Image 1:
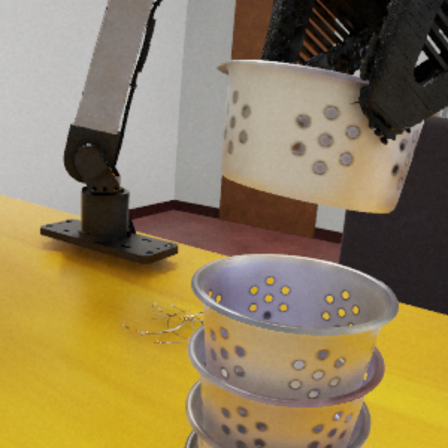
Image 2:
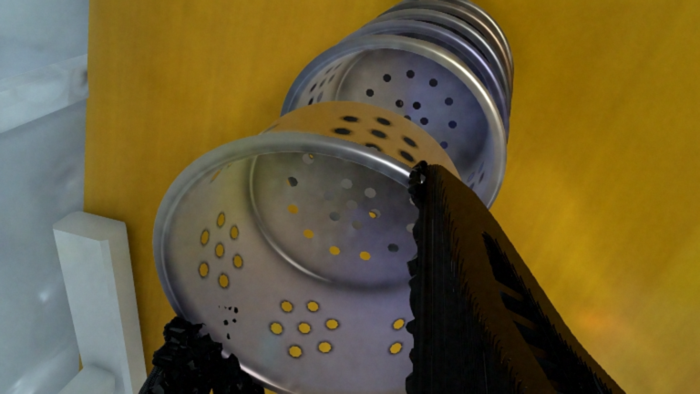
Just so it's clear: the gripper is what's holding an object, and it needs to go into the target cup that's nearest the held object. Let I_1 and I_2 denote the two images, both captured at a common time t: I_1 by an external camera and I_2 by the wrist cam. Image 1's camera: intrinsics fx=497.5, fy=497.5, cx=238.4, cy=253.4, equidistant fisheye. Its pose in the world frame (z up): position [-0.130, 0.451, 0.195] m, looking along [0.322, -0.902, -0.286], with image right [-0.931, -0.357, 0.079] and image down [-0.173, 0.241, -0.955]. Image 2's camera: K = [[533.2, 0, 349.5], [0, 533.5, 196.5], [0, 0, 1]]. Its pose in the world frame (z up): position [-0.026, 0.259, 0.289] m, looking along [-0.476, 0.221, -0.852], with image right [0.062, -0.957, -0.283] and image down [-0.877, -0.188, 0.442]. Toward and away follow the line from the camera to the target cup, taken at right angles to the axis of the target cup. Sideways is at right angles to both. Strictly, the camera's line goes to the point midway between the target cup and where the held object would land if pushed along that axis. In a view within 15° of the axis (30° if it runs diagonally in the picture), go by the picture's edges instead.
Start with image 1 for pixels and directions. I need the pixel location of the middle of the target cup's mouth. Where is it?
(296, 285)
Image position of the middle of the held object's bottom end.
(307, 192)
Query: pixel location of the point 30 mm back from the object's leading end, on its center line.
(325, 104)
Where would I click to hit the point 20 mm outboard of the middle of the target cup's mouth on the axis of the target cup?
(302, 231)
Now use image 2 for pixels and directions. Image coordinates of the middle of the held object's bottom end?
(352, 203)
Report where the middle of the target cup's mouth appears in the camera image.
(385, 155)
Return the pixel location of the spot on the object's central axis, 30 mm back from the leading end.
(323, 277)
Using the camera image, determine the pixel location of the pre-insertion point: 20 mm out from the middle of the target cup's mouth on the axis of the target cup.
(369, 181)
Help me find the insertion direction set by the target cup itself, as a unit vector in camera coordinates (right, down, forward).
[0.28, -0.44, 0.85]
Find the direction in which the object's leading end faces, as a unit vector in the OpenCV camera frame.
[0.22, -0.53, 0.82]
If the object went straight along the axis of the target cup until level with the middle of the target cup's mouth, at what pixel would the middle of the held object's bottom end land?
(382, 155)
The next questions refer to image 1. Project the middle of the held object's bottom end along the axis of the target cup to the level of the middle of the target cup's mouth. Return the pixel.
(296, 286)
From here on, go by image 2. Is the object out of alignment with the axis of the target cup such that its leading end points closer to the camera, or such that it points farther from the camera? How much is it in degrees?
closer, 3°
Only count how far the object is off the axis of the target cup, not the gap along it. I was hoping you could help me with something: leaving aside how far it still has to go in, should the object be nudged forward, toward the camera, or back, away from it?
forward
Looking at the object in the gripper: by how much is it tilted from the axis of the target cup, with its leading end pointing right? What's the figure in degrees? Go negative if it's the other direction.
-6
